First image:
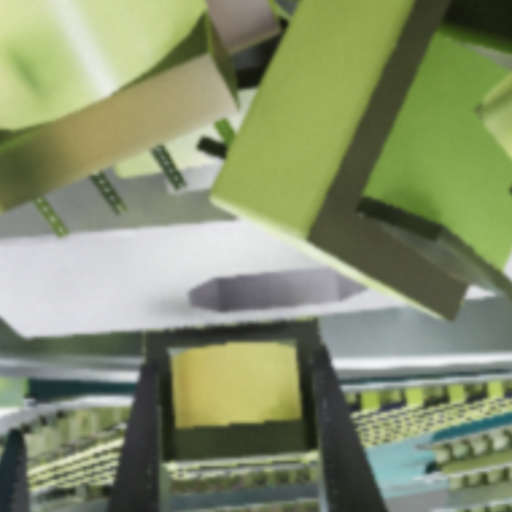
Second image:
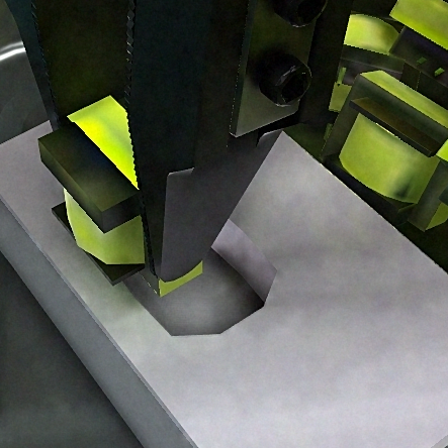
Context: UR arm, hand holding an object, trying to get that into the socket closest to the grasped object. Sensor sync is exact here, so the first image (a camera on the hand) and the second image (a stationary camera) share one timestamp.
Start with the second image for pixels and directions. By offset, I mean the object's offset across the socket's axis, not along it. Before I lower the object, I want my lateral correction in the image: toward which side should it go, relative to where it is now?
The right.
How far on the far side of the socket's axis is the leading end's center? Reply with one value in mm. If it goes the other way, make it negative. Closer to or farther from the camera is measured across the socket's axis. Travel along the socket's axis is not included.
+3.4
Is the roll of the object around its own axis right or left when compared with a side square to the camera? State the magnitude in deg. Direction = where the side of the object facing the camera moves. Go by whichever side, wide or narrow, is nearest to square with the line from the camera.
Right, 31°
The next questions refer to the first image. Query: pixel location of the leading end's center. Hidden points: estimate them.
(232, 330)
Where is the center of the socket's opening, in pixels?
(280, 290)
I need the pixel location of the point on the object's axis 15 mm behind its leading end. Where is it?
(240, 435)
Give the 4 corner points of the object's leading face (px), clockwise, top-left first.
(143, 330), (318, 317), (316, 330), (149, 342)
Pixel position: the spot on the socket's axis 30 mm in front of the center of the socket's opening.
(303, 509)
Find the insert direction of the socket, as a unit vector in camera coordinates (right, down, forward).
[-0.10, -0.92, 0.38]
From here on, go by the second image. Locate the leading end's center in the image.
(134, 232)
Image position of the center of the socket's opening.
(189, 263)
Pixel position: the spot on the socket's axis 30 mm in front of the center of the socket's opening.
(186, 123)
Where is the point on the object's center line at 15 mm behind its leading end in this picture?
(129, 164)
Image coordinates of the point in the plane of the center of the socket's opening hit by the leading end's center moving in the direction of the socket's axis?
(136, 248)
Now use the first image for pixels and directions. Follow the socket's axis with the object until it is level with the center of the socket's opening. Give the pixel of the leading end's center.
(229, 304)
